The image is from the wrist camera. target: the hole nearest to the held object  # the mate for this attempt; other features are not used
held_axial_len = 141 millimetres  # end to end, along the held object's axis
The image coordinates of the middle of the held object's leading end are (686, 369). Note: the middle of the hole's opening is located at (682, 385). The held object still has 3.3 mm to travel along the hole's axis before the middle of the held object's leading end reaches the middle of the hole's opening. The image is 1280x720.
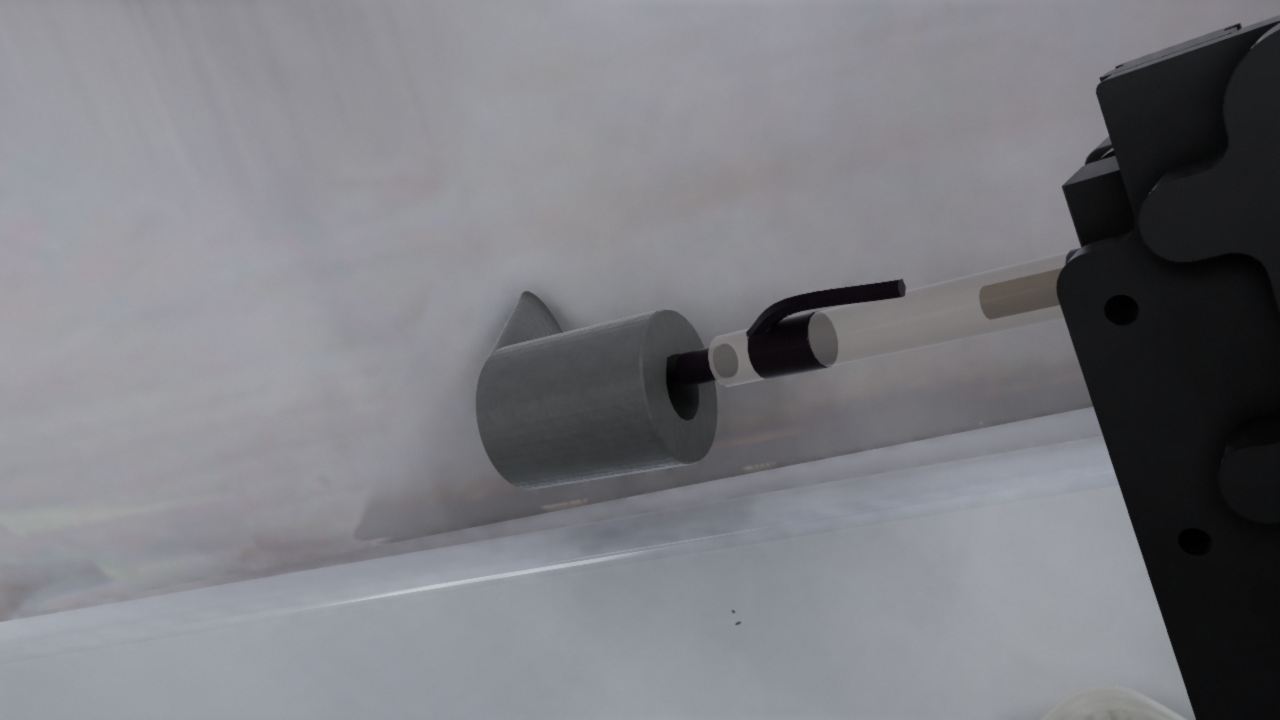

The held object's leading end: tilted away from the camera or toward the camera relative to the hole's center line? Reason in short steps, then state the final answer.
If it were straight, the held object would be seen about 64° from end-on
It's seen about 53° from end-on
Its tail end leans 64 - 53 = 11° toward the camera, so its leading end points away from the camera
Final answer: Away
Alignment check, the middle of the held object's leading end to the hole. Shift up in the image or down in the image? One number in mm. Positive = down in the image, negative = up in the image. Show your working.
Leading end at (686, 369), hole at (682, 385)
Gap along the axis ≈ 3.3 mm
Pushed straight in, it lands at (672, 372)
Its miss has a component of 14.7 px up in the image
Scale that way ≈ 4.67 px/mm
Offset = 14.7 / 4.67 = 3.1 mm
Final answer: 3.1
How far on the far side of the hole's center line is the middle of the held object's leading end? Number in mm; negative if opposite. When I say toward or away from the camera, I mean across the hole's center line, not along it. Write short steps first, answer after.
Leading end at (686, 369), hole at (682, 385)
Gap along the axis ≈ 3.3 mm
Pushed straight in, it lands at (672, 372)
Its miss has a component of 6.9 px toward the camera
Scale that way ≈ 2.11 px/mm
Offset = 6.9 / 2.11 = 3.3 mm
Final answer: -3.3
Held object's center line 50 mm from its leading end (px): (900, 323)
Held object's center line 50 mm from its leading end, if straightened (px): (918, 321)
